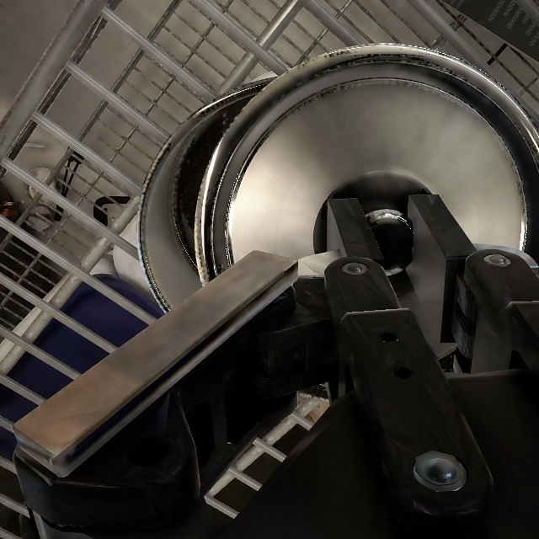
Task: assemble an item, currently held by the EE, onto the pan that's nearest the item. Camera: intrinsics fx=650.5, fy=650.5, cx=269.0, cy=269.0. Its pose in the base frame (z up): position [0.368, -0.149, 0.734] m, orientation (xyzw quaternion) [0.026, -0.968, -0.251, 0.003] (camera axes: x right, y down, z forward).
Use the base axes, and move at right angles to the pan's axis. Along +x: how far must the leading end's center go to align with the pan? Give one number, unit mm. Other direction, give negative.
18.8
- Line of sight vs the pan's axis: 27°
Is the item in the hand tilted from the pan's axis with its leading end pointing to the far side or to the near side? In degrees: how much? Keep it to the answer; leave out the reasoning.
Far side, 14°
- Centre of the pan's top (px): (303, 246)
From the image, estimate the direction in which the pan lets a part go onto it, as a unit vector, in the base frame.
[0.00, 0.00, -1.00]
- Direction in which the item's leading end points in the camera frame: [-0.04, -0.24, 0.97]
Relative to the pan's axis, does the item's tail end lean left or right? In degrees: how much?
Right, 6°
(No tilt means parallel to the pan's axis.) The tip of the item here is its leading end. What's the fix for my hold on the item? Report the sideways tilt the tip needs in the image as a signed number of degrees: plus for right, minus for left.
6°
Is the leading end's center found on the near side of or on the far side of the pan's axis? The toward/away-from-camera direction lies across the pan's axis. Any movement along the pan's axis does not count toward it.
Near side
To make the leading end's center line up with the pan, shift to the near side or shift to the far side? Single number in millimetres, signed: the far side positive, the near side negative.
5.0
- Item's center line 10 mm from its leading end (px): (384, 241)
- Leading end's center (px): (376, 234)
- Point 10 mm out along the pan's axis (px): (304, 263)
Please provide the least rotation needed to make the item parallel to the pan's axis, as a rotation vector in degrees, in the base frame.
[-15, 2, 0]
